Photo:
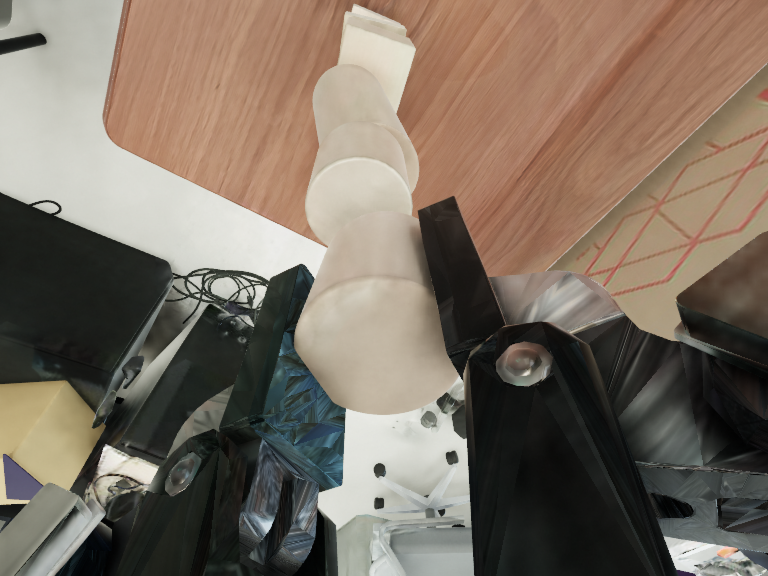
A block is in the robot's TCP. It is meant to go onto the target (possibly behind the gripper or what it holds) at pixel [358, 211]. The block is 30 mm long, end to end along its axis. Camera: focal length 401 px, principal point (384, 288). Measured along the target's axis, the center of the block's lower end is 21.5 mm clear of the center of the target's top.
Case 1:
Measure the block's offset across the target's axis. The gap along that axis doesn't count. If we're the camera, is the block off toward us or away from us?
away from us
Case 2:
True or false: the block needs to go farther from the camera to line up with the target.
False
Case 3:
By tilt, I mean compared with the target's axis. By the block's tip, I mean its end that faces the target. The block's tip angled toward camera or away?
away
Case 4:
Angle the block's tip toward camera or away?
toward
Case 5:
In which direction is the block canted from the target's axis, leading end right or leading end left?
Right
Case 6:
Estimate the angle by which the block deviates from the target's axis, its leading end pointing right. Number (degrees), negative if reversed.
3.9
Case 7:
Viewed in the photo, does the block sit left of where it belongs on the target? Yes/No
No
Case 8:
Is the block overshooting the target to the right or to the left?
right
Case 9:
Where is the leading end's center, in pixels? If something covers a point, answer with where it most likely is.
(386, 270)
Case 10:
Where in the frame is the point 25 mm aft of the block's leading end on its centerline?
(382, 336)
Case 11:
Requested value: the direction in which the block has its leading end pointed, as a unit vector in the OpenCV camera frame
[0.04, -0.49, 0.87]
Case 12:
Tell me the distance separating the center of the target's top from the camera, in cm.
10.8 cm
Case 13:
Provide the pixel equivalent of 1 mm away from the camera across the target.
3.4
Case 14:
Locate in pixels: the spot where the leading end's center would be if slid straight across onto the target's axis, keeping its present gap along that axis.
(356, 257)
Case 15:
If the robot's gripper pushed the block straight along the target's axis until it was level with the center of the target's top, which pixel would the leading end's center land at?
(384, 223)
